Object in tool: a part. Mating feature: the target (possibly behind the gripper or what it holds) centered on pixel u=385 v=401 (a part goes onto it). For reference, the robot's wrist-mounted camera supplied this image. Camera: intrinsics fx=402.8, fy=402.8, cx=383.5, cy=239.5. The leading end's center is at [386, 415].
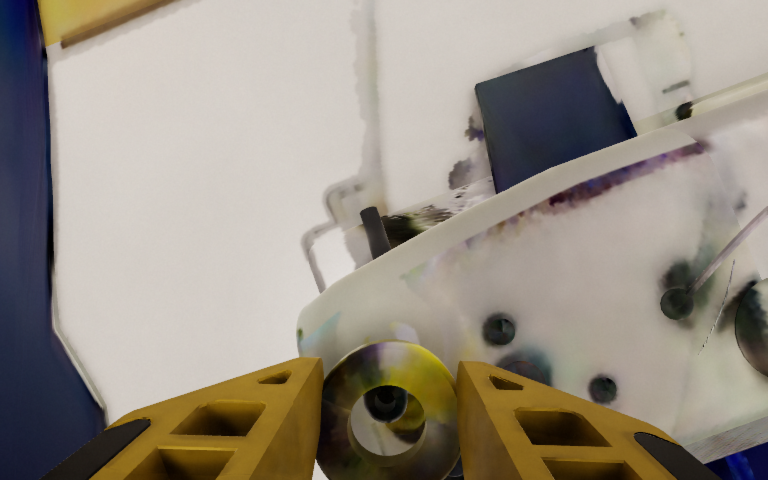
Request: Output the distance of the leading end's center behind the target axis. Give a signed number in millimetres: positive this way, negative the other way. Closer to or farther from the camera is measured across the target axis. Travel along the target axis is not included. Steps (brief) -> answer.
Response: Leading end at [386, 415], target at [385, 401]
Gap along the axis ≈ 4.8 mm
Pushed straight on, it lands at [387, 408]
Its miss has a component of 6.3 px away from the viewer
Scale that way ≈ 4.04 px/mm
Offset = 6.3 / 4.04 = 1.6 mm
Final answer: 1.6
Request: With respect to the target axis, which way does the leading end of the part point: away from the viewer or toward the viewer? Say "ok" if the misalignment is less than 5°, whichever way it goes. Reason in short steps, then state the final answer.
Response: If it were straight, the part would be seen about 22° from end-on
It's seen about 22° from end-on
Its tail end leans 22 - 22 = 0°
Final answer: ok
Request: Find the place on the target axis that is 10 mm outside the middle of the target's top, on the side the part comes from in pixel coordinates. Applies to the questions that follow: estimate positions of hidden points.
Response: [383, 417]
